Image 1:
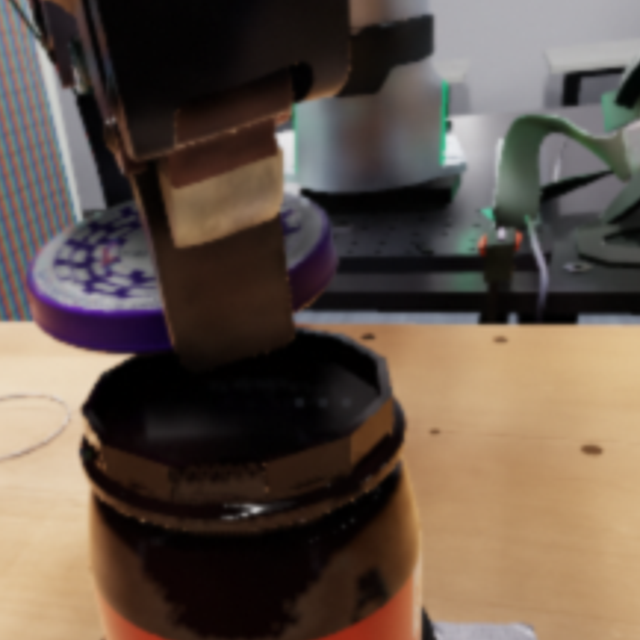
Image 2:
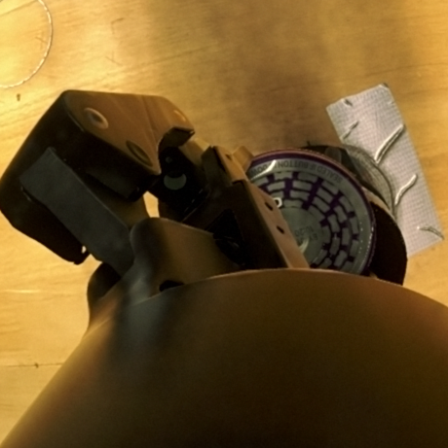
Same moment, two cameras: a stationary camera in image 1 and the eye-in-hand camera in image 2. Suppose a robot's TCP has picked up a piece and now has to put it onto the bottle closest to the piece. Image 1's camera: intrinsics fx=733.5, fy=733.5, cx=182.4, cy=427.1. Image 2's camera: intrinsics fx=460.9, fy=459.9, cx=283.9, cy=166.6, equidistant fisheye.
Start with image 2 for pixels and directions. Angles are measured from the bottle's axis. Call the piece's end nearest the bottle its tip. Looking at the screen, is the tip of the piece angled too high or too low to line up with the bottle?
Too high

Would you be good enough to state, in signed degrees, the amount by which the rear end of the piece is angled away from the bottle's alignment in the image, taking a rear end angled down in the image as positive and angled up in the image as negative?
+6°

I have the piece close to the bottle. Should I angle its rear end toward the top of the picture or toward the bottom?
Top

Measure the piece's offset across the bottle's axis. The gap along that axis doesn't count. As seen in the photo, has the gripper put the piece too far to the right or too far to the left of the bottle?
It has put it too far to the left.

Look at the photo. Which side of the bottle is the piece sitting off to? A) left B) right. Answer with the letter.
A

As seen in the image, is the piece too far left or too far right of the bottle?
Too far left

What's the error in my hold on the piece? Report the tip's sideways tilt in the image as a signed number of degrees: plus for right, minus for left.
-2°

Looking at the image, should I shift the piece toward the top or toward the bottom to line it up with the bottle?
Shift it toward the bottom of the image.

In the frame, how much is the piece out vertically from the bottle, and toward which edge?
19 mm, toward the top edge
